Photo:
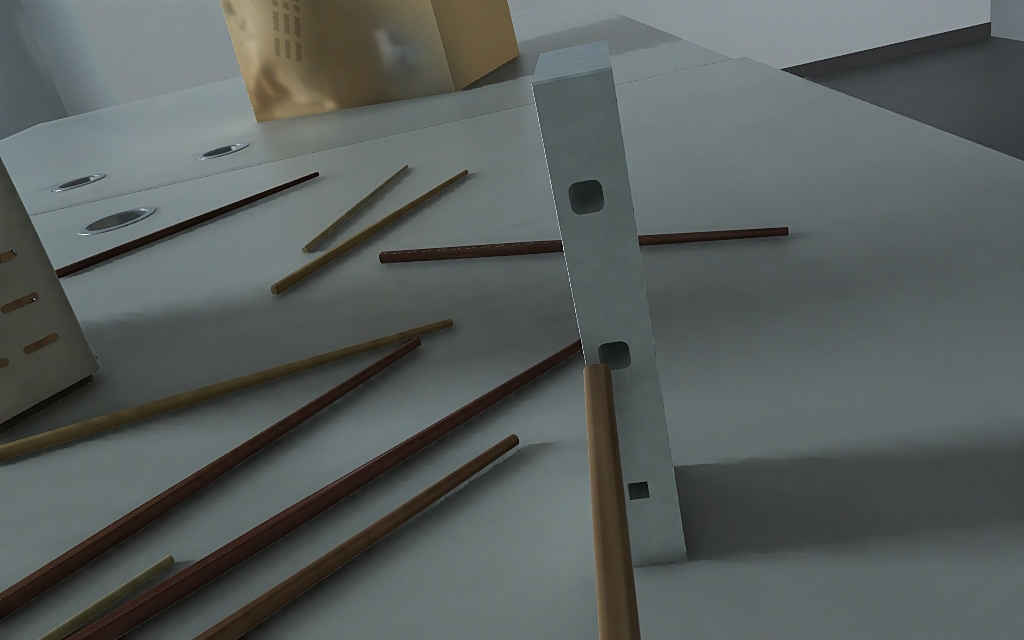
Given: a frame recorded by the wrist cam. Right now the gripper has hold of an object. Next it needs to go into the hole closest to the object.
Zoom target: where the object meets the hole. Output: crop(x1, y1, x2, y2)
crop(530, 310, 650, 430)
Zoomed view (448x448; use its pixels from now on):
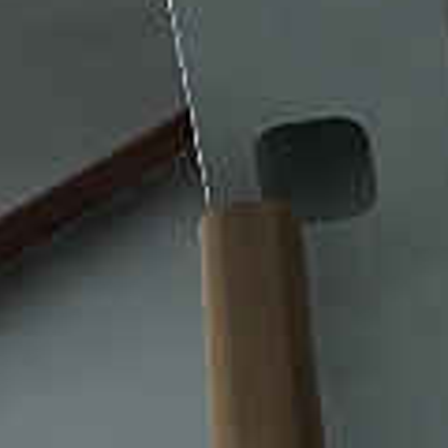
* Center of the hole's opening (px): x=315, y=171
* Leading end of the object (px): x=252, y=237
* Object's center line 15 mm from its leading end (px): x=263, y=367
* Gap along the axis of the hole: 5.9 mm
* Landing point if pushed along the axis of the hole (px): x=251, y=195
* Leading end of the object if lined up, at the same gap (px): x=318, y=213
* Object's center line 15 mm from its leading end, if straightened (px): x=256, y=354
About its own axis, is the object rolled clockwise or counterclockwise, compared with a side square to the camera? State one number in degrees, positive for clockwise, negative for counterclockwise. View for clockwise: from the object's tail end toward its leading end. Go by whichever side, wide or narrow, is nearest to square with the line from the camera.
-3
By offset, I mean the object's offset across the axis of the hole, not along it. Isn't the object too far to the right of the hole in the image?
No
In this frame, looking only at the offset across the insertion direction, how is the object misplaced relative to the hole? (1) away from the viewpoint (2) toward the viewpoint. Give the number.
1
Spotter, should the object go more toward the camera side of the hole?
Yes
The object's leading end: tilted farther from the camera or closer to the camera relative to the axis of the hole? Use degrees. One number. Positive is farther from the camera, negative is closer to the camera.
-4
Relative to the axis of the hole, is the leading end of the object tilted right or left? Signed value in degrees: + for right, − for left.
-2
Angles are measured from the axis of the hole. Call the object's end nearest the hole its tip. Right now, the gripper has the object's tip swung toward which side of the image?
Left
